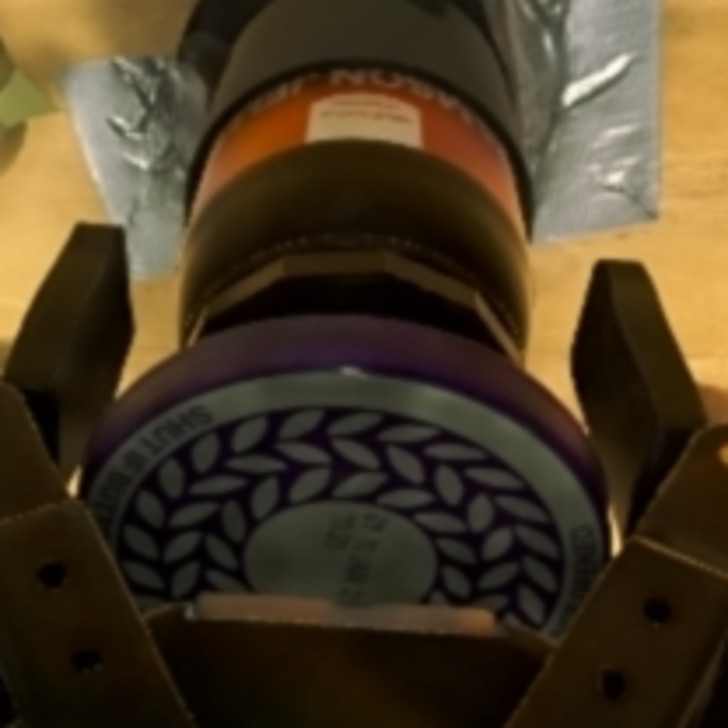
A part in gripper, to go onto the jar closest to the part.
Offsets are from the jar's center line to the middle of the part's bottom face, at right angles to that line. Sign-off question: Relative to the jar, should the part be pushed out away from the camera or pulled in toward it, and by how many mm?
Out away from the camera, 14.1 mm
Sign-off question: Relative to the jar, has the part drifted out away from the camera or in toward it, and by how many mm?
In toward the camera, 14.1 mm
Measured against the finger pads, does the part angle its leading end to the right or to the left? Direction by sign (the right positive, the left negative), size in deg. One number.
0
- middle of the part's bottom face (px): (342, 528)
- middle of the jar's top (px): (349, 422)
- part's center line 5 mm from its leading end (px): (340, 559)
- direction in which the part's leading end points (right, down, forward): [0.03, -0.58, 0.82]
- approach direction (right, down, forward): [0.03, -0.58, 0.81]
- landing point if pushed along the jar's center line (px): (350, 355)
